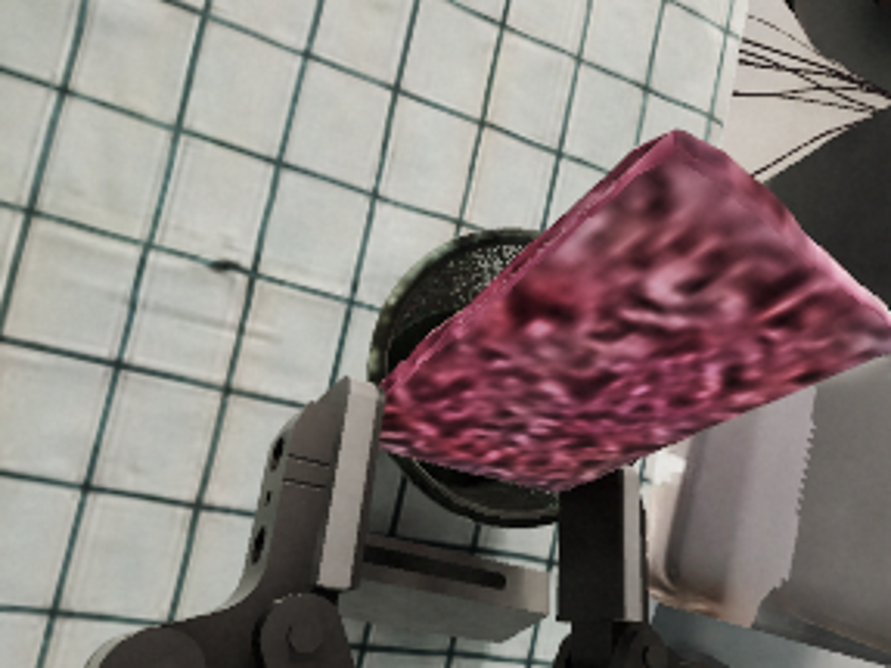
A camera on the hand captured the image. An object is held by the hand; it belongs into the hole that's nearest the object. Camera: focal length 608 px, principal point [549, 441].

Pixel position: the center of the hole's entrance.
[429, 566]
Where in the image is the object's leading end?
[460, 463]
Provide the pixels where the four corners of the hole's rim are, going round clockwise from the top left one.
[346, 540], [505, 574], [505, 590], [342, 557]
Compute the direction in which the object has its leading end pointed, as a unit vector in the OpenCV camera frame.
[-0.63, 0.34, 0.70]
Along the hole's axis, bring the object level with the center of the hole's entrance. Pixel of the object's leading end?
[362, 583]
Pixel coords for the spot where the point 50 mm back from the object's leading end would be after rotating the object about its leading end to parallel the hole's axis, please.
[568, 330]
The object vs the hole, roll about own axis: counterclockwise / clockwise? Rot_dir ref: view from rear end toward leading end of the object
Counterclockwise
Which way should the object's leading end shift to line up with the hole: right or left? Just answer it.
Right
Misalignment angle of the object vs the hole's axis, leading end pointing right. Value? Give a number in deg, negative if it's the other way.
-10
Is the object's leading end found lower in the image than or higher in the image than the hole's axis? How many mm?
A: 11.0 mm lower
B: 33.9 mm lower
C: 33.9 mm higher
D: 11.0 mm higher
A
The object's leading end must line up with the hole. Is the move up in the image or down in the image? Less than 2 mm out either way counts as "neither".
Up
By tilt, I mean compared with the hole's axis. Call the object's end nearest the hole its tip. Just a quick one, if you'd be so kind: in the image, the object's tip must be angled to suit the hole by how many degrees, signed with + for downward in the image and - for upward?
+7°
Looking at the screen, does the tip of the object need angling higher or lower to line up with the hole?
Lower
